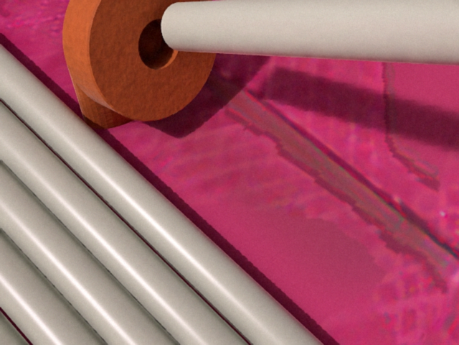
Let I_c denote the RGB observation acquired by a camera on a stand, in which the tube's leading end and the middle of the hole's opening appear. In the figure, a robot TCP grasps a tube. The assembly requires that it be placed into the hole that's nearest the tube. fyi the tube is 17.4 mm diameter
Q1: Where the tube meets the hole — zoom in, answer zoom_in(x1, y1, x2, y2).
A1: zoom_in(90, 0, 290, 200)
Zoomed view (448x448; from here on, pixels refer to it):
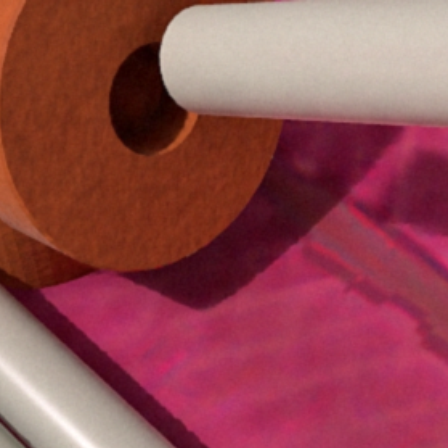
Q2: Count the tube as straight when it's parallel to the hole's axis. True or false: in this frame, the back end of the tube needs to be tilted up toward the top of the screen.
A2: False
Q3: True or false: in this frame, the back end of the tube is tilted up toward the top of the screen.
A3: True
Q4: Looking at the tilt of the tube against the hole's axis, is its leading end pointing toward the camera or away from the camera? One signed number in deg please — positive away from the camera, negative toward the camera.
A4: 2
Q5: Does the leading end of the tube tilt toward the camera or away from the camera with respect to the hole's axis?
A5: Away
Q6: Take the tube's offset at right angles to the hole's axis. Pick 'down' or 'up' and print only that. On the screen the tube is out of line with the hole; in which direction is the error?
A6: up
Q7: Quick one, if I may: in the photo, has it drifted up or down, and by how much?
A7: Up, 8.4 mm
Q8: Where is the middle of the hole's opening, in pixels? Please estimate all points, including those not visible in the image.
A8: (156, 99)
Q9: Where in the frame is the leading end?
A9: (202, 60)
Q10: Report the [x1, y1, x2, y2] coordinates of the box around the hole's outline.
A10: [108, 41, 201, 156]
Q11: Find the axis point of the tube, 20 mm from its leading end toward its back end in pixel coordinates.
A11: (282, 60)
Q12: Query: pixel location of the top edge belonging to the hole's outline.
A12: (170, 43)
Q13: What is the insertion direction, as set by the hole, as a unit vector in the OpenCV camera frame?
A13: [-0.67, -0.34, 0.66]
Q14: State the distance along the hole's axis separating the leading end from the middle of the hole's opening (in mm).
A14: 9.3
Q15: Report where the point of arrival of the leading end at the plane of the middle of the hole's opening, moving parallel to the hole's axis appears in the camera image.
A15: (169, 51)
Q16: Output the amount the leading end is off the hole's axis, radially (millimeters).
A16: 8.4
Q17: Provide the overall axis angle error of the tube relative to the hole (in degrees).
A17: 9
